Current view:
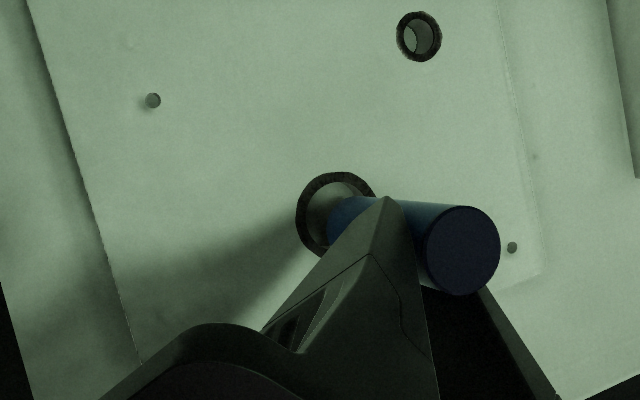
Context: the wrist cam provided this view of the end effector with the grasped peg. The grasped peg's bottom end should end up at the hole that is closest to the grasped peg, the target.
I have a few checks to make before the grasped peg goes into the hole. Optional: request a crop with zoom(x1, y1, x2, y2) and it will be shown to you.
zoom(260, 100, 480, 320)
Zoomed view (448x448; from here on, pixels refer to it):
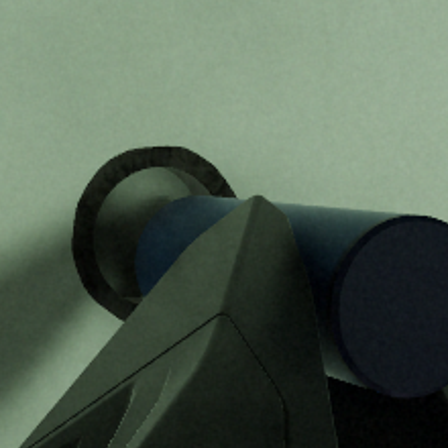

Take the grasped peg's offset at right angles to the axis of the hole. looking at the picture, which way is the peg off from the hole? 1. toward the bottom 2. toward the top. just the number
1

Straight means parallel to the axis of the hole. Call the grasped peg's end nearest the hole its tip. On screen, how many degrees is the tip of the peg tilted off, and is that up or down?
3°, down

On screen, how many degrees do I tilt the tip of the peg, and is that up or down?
3°, up

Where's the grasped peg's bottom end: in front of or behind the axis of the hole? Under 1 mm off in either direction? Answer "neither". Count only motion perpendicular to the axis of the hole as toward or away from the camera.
behind

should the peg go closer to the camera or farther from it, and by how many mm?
closer to the camera, 4.5 mm
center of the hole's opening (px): (160, 237)
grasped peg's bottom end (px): (195, 261)
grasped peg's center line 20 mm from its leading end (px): (267, 276)
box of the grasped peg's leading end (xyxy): [134, 195, 255, 326]
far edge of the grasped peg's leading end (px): (252, 279)
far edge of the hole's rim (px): (221, 257)
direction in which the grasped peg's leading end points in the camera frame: [-0.33, -0.04, 0.94]
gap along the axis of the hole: 2.1 mm
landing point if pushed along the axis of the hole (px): (189, 258)
